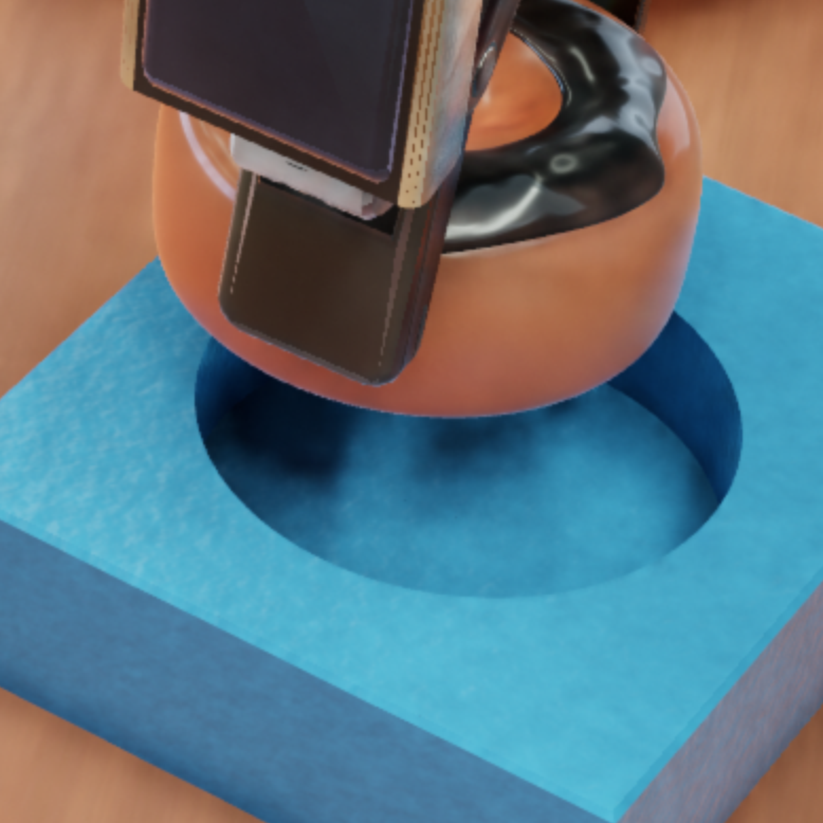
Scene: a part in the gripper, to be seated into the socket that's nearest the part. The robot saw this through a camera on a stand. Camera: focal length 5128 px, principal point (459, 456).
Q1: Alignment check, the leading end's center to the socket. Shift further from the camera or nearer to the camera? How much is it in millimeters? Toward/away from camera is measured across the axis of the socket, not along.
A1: 10.9 mm nearer
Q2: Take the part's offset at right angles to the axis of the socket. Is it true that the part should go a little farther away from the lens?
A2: No
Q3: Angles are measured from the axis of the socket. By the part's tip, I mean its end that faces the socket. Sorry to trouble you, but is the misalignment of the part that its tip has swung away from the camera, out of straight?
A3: No
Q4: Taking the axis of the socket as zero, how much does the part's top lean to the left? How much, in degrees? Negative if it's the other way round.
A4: -1.5
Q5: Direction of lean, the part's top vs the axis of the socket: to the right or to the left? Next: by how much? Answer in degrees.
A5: 1.5° right
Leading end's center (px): (415, 263)
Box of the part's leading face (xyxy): [157, 112, 672, 426]
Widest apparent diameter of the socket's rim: 549 px
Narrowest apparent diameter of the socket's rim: 359 px
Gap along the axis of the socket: 11.0 mm
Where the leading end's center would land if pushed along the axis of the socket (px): (407, 338)
